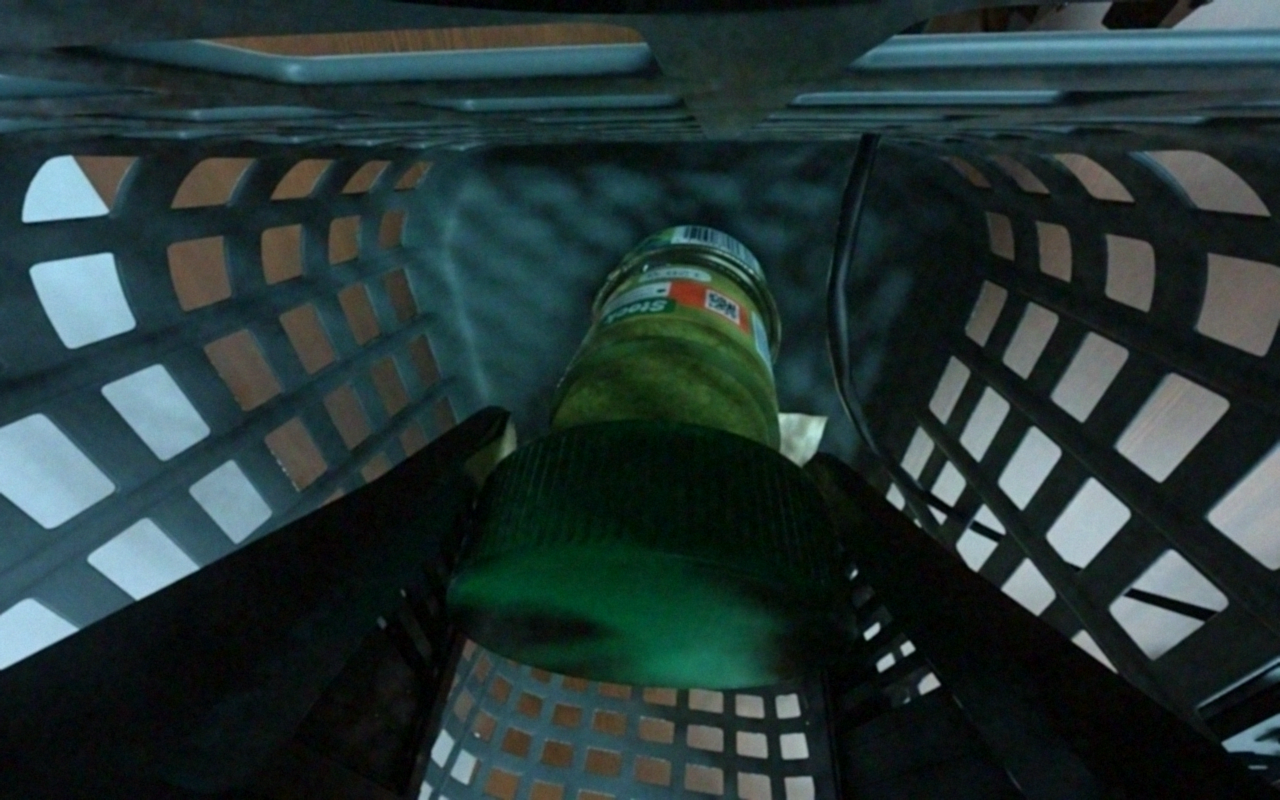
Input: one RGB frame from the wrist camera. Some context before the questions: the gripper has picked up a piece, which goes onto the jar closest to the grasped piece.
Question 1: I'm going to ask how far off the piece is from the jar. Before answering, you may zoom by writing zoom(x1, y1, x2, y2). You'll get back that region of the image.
zoom(380, 170, 1000, 790)
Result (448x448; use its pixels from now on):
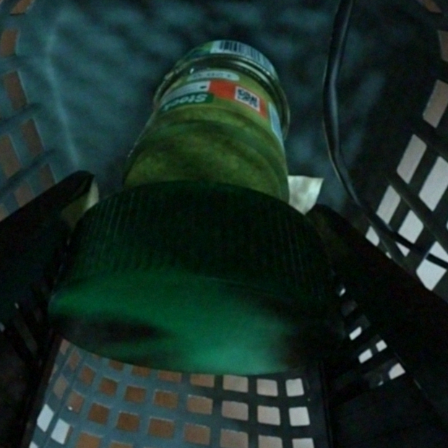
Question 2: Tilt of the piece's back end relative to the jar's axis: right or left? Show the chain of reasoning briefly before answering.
Leading end at (196, 260)
20 mm back along its center line: (191, 341)
If it were straight, that would be at (184, 334)
The difference has a component of 8.8 px right
At about 4.48 px/mm, that's 8.8 / 4.48 = 2.0 mm
Its back end leans asin(2.0 / 20) = 6° that way, so its leading end points left
So: right
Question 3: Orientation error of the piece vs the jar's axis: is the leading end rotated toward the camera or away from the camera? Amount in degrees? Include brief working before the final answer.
Leading end at (196, 260)
20 mm back along its center line: (191, 341)
If it were straight, that would be at (184, 334)
The difference has a component of 7.4 px away from the camera
At about 2.18 px/mm, that's 7.4 / 2.18 = 3.4 mm
Its back end leans asin(3.4 / 20) = 10° that way, so its leading end points toward the camera
So: toward, 10 deg
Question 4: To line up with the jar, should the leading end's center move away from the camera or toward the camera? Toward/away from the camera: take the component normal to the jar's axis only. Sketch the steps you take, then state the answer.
Leading end at (196, 260), jar at (198, 217)
Gap along the axis ≈ 26.2 mm
Pushed straight on, it lands at (205, 198)
Its miss has a component of 20.1 px toward the camera
Scale that way ≈ 2.1 px/mm
Offset = 20.1 / 2.1 = 9.6 mm
So: away
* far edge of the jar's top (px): (190, 267)
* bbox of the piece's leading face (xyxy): [73, 179, 324, 306]
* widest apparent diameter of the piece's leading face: 251 px
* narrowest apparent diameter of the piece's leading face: 127 px
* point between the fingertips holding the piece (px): (200, 198)
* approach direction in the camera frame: [0.15, -0.57, 0.81]
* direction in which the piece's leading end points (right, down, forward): [0.07, -0.71, 0.70]
